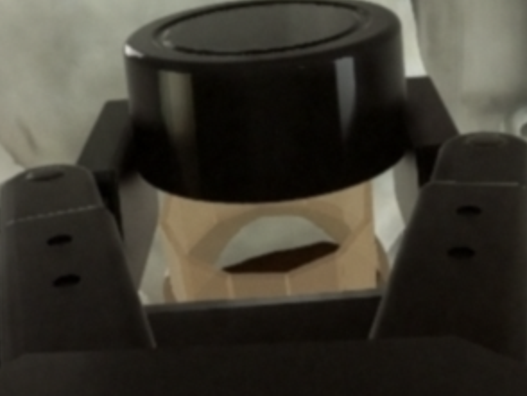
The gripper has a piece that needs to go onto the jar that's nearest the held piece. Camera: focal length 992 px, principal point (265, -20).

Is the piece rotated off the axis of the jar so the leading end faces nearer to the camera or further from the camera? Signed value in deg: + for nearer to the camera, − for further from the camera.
17
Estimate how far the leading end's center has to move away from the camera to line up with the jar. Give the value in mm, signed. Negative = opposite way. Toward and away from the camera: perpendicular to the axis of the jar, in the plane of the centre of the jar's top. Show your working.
Leading end at (272, 147), jar at (267, 200)
Gap along the axis ≈ 17.3 mm
Pushed straight on, it lands at (281, 229)
Its miss has a component of 29.8 px nearer to the camera
Scale that way ≈ 3.94 px/mm
Offset = 29.8 / 3.94 = 7.6 mm
So: 7.6
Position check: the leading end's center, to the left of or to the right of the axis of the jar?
right
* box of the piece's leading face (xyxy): [136, 103, 409, 204]
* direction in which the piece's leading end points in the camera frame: [0.09, 0.98, 0.19]
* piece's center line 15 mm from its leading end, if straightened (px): (264, 70)
